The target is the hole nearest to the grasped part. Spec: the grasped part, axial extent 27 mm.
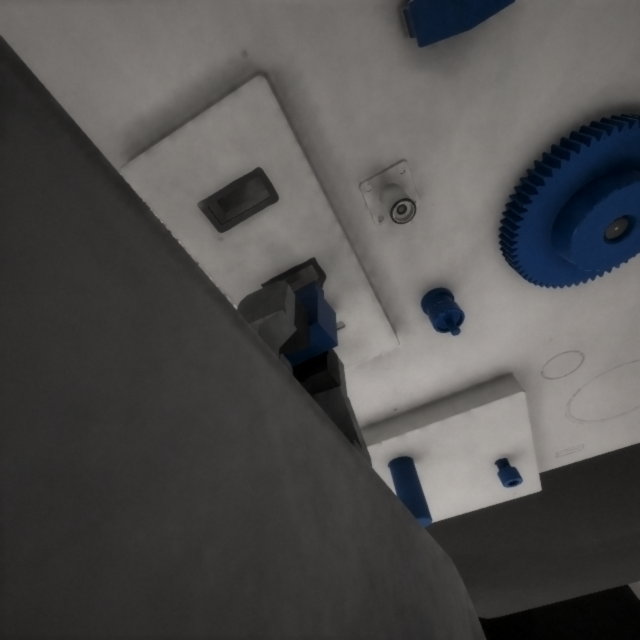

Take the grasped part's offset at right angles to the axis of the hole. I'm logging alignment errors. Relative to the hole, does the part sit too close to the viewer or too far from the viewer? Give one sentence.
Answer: It sits too far from the viewer.

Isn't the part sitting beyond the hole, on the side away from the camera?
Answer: Yes

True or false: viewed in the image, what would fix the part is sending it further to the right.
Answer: False

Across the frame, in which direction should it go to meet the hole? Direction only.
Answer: left
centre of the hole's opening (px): x=296, y=285
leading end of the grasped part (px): x=302, y=297
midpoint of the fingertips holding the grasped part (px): x=295, y=327
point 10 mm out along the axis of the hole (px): x=297, y=300
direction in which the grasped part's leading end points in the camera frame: [-0.02, -0.65, 0.76]
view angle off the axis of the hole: 33°
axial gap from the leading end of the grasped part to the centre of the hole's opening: 5 mm
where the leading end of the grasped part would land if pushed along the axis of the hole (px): x=301, y=290
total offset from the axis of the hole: 3 mm
